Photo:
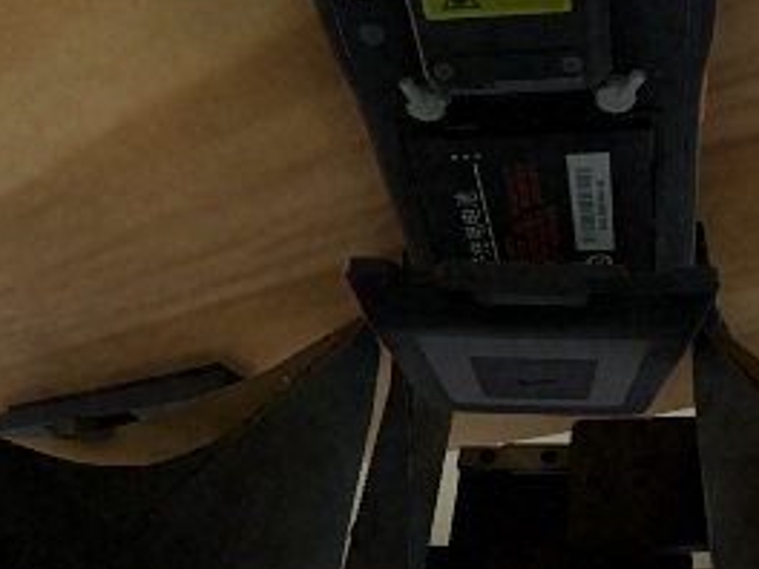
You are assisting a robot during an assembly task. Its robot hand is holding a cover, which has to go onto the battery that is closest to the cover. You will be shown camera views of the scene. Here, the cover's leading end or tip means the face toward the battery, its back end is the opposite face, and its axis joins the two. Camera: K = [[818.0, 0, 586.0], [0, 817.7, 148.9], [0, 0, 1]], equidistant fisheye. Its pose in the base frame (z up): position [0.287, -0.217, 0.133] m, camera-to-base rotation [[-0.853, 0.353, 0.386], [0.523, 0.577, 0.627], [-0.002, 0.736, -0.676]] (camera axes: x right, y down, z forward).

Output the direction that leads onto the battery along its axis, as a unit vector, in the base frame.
[0.00, 0.00, -1.00]
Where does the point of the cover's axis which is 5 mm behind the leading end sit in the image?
(535, 363)
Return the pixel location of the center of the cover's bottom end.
(536, 339)
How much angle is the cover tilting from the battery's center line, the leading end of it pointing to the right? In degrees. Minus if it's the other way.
-1
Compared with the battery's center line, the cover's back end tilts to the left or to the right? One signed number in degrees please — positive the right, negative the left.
1
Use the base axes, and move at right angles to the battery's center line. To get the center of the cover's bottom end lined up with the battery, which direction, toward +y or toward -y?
+y
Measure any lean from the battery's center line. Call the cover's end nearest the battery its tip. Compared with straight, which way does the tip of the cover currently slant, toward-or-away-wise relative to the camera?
Toward the camera
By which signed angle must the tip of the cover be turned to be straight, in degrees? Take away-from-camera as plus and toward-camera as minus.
+14°
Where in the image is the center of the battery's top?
(542, 247)
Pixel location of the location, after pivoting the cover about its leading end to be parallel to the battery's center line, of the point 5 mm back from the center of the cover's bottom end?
(535, 360)
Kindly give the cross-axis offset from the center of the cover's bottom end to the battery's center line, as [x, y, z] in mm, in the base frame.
[2.6, 4.6, 0.0]
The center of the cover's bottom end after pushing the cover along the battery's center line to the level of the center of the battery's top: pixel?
(540, 233)
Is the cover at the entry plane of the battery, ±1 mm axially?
No
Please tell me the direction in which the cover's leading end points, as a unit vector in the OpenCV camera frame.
[0.01, -0.88, 0.48]
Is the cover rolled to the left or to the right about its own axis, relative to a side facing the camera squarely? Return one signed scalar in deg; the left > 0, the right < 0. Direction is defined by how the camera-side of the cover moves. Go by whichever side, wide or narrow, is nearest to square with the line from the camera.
1
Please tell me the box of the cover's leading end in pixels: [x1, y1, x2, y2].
[340, 254, 726, 386]
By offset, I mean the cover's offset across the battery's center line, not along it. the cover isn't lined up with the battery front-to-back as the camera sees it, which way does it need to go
back, away from the camera
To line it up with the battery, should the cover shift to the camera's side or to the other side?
the other side
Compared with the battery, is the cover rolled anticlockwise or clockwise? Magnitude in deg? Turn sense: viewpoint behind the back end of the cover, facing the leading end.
6 degrees clockwise
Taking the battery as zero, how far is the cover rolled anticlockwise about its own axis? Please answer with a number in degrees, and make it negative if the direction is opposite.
-6
